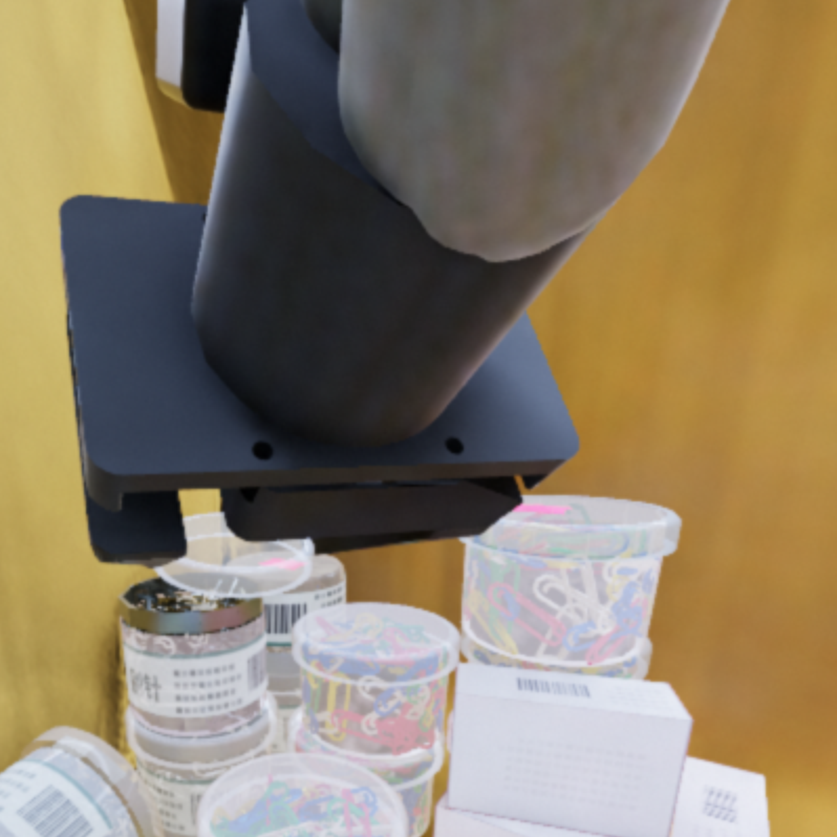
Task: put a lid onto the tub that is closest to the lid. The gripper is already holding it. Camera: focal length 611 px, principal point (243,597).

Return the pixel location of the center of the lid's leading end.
(232,562)

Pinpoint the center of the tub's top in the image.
(191,590)

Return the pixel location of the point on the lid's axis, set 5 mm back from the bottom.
(233,548)

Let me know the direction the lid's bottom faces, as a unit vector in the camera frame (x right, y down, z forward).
[-0.04, 0.89, 0.45]

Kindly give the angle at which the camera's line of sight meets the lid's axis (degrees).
66

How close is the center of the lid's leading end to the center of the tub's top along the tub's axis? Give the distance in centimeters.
0.8 cm

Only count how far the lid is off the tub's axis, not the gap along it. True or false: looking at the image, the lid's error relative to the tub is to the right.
True

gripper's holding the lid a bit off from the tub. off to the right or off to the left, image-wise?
to the right

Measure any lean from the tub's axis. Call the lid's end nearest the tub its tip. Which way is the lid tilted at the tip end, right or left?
Left

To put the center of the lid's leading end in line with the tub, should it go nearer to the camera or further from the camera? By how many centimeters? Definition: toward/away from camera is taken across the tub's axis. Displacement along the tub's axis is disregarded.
Unclear from this view: somewhere between 1.4 cm nearer and 0.3 cm nearer. I'd look again from closer, or from another side.

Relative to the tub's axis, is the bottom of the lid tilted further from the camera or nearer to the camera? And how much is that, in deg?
10° further
